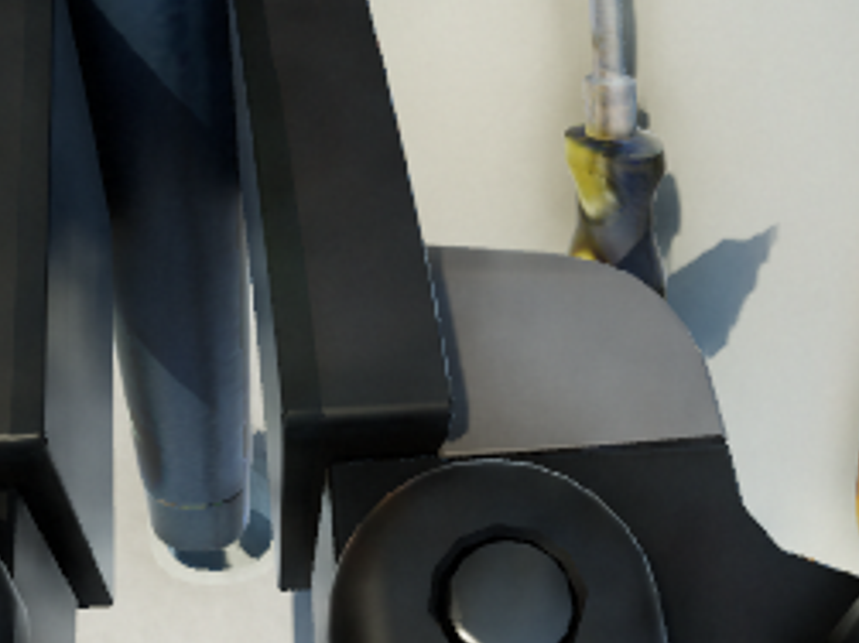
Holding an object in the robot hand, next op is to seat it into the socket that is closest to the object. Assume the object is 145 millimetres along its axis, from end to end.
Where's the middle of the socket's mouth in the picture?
(218, 516)
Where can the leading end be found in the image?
(199, 510)
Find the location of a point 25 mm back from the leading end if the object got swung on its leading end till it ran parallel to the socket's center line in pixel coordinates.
(171, 402)
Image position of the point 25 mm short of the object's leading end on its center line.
(187, 382)
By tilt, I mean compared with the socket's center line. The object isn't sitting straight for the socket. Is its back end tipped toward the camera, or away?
Away
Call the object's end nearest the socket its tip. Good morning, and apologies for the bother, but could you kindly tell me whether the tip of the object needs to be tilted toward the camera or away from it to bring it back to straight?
Away
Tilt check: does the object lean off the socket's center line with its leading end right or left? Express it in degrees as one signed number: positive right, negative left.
-4
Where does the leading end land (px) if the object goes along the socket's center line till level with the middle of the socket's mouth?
(202, 521)
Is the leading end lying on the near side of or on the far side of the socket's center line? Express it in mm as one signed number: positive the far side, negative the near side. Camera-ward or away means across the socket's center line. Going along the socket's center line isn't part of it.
0
